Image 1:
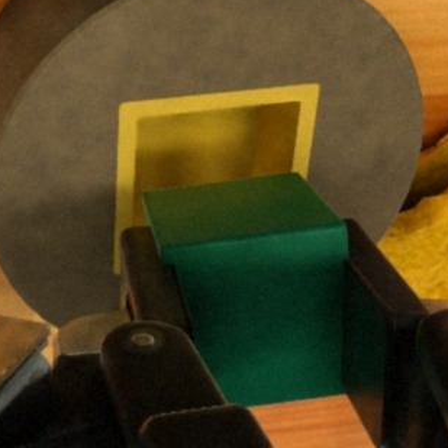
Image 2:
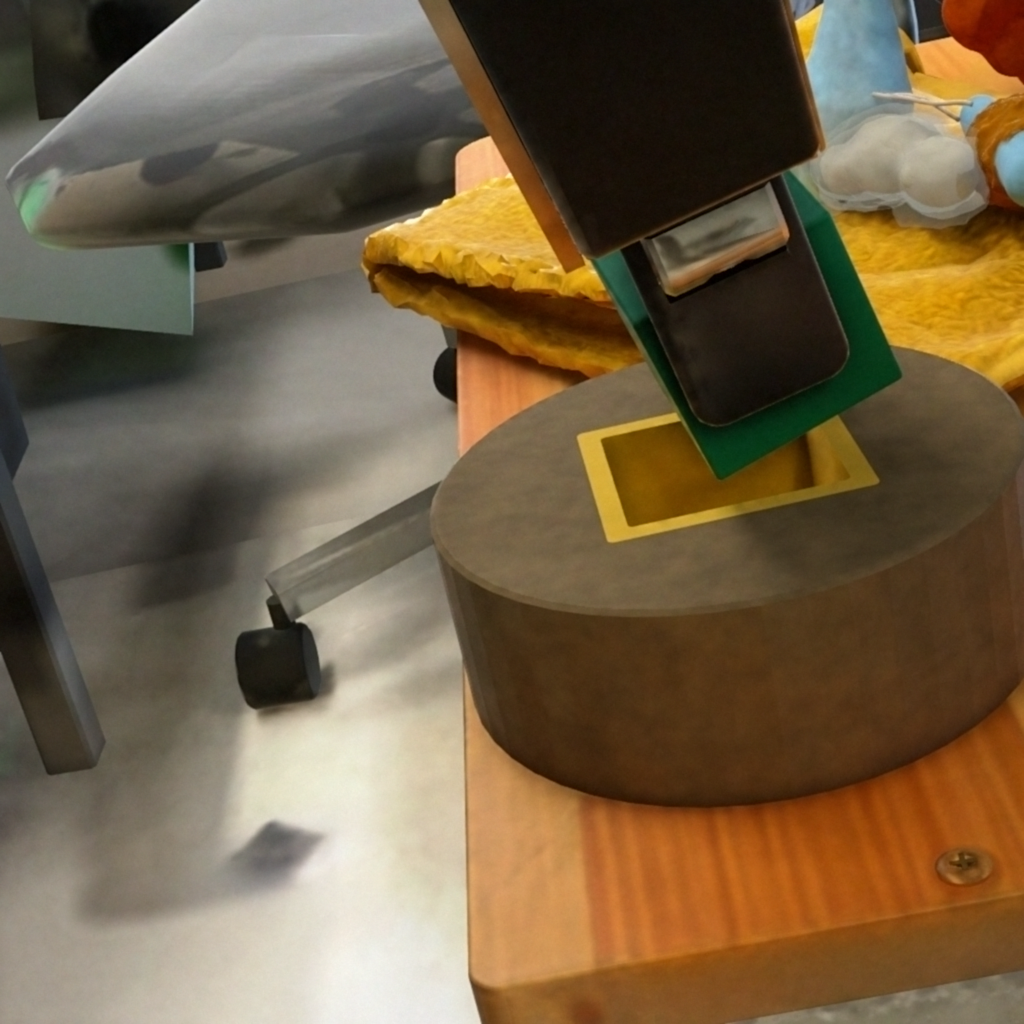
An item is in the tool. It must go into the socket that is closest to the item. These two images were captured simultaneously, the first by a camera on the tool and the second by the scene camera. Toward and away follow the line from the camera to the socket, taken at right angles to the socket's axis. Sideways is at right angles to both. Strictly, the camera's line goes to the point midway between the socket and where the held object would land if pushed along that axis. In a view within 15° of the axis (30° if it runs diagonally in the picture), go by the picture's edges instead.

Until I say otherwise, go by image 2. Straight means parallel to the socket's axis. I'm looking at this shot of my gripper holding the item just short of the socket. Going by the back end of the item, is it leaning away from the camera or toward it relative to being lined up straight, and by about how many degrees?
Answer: Toward the camera, 12.7°
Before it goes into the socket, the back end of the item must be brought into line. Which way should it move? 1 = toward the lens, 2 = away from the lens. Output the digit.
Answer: 2
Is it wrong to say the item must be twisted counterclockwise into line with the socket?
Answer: Yes
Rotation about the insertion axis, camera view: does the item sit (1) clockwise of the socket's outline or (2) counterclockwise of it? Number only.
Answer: 2
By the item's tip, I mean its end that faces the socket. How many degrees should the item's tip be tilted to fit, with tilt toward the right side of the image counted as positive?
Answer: -14.9°
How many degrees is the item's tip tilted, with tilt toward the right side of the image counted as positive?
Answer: 14.9°
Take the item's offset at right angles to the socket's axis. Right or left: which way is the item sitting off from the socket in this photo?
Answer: right
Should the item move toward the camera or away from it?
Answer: toward
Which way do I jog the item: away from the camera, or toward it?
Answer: toward
